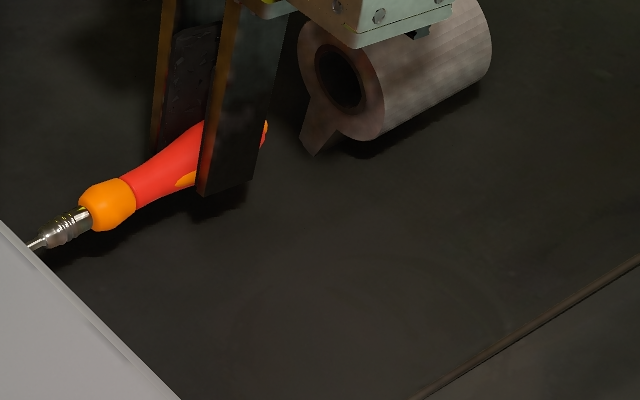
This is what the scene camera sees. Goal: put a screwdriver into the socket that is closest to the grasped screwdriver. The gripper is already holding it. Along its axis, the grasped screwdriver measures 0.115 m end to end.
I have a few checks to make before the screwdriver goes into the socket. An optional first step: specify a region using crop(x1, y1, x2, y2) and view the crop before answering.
crop(110, 0, 500, 390)
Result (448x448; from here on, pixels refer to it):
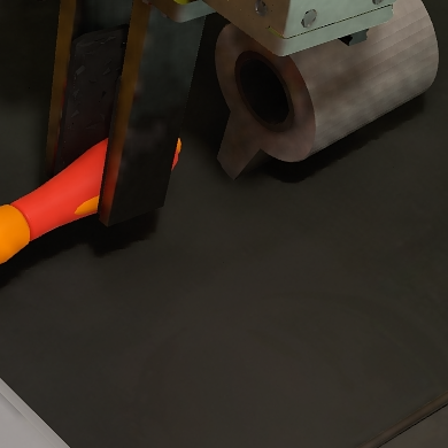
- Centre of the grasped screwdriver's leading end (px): (176, 138)
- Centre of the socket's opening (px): (264, 92)
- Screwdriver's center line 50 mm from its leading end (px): (52, 205)
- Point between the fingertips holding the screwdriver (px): (104, 187)
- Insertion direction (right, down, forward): [0.76, -0.43, 0.49]
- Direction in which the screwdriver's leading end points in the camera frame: [0.76, -0.44, 0.48]
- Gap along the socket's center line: 34.8 mm
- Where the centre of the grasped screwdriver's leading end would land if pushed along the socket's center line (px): (258, 94)
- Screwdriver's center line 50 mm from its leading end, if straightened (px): (52, 204)
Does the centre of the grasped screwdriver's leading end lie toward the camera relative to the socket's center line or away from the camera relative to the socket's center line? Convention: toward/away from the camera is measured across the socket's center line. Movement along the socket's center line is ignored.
Away
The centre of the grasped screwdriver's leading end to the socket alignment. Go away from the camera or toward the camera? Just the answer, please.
Toward
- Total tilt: 0 degrees
